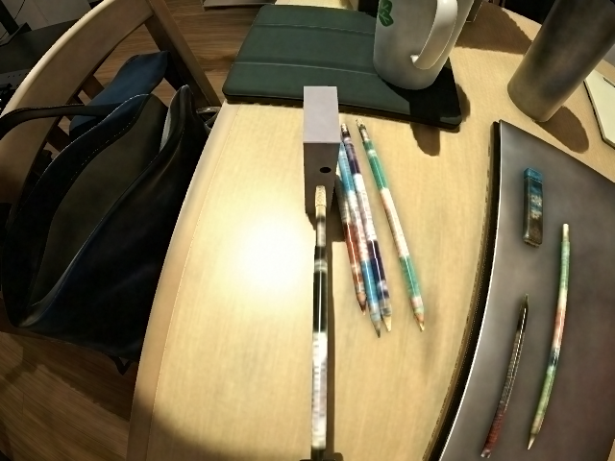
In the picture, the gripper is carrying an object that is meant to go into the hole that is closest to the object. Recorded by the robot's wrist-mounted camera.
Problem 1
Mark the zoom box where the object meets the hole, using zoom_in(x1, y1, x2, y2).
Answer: zoom_in(250, 140, 350, 240)
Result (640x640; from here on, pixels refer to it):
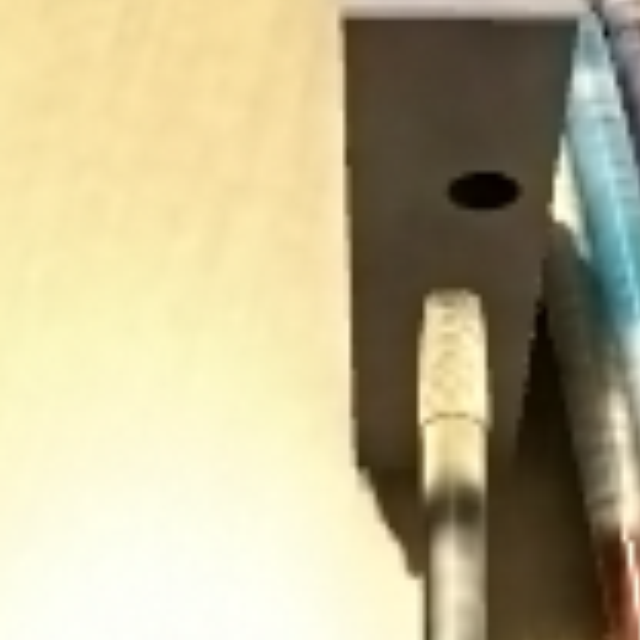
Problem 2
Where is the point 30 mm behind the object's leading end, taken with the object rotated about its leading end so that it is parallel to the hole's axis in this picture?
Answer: (457, 583)
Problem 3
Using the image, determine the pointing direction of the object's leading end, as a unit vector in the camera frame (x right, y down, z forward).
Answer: [0.02, -0.89, 0.45]
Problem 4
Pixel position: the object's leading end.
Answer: (453, 300)
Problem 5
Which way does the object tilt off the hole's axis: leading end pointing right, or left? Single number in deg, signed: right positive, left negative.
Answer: +1
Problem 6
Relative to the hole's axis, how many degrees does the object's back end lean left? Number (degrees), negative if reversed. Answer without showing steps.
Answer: +1
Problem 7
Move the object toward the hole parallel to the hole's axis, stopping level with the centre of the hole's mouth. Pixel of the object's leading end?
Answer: (452, 237)
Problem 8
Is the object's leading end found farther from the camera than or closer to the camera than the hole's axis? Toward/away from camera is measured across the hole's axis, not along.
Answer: Farther
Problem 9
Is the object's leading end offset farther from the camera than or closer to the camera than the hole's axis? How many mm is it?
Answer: Farther, 8.9 mm
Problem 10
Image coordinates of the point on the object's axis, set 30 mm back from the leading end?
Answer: (453, 568)
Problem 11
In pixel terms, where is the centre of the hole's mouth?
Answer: (483, 191)
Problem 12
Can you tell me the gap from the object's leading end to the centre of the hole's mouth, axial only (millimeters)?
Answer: 7.3 mm
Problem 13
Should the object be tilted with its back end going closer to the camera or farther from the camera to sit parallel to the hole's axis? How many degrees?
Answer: Farther, 7°
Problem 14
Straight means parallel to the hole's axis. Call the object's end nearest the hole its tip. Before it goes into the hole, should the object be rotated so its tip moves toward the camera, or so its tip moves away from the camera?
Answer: It should be rotated so its tip moves toward the camera.
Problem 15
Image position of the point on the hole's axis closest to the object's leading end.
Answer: (485, 256)
